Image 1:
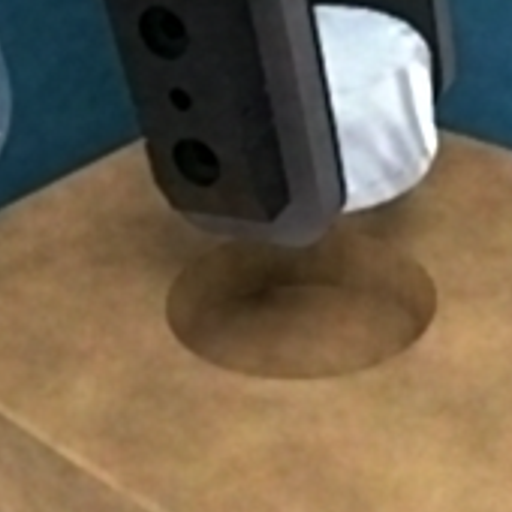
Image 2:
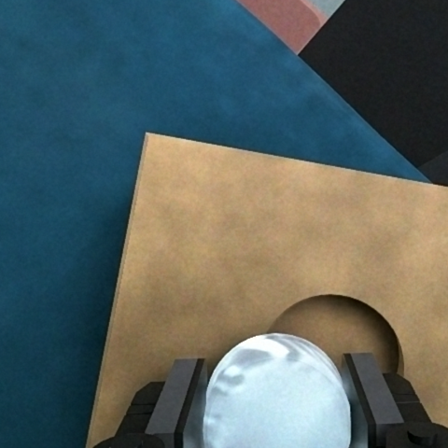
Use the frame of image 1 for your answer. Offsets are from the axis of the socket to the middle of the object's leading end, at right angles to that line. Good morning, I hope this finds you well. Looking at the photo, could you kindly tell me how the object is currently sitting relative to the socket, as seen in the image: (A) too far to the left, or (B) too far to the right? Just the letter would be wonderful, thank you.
B
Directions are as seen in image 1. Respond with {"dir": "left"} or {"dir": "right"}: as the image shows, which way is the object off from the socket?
{"dir": "right"}
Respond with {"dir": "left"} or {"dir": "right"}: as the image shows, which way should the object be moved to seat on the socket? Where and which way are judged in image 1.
{"dir": "left"}
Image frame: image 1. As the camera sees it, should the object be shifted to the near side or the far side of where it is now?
the near side
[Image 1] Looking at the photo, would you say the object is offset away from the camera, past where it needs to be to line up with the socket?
Yes
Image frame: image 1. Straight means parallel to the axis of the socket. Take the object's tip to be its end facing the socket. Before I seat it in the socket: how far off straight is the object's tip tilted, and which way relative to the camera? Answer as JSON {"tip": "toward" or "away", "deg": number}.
{"tip": "away", "deg": 3}
